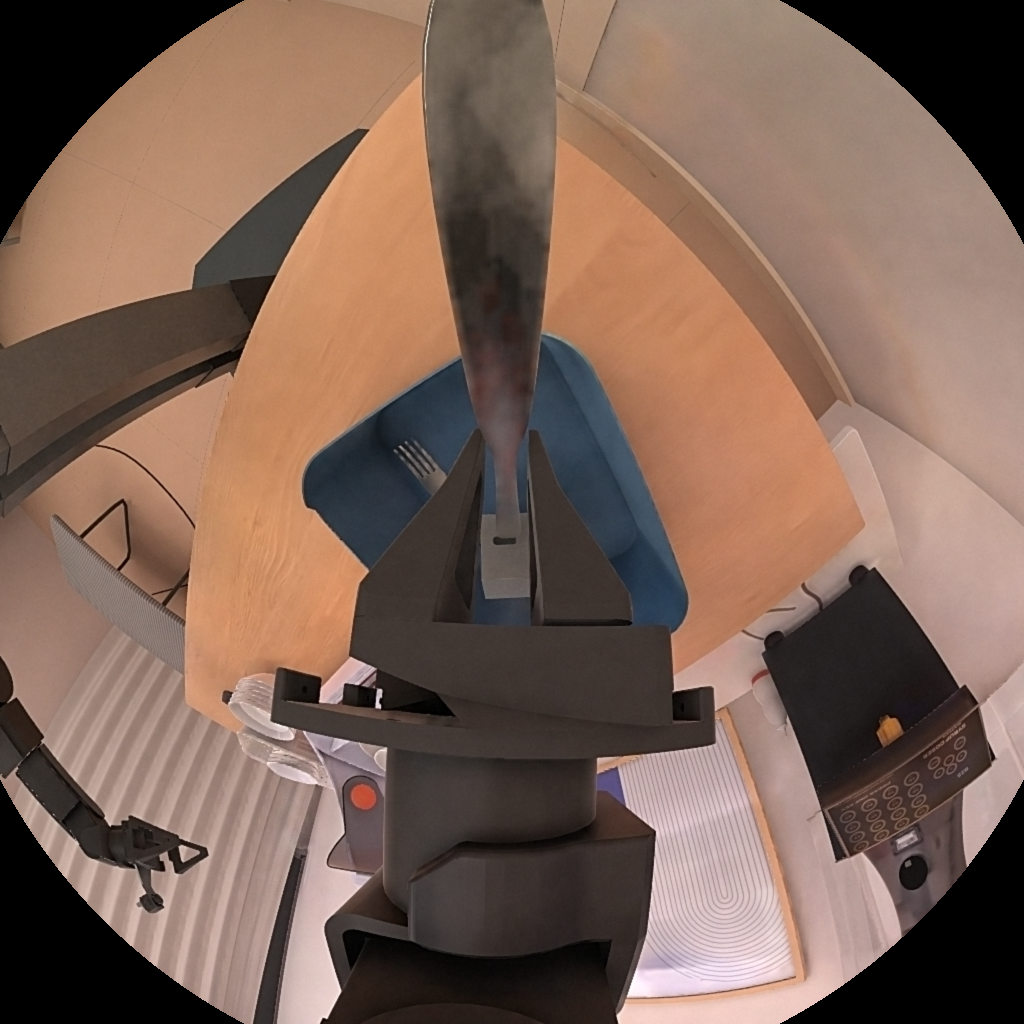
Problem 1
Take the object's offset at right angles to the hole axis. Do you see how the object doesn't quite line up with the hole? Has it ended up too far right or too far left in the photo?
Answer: It's ended up too far right.
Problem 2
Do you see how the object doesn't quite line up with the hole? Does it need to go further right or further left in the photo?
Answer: It needs to go further left.
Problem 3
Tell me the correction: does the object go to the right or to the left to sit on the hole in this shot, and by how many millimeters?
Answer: To the left, 3 millimeters
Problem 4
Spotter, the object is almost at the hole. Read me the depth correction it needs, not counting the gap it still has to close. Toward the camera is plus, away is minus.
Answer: -5 mm
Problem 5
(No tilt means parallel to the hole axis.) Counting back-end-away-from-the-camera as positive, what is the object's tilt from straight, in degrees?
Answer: -12 degrees
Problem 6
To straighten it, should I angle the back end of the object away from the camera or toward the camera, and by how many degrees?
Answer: Away from the camera, 12 degrees
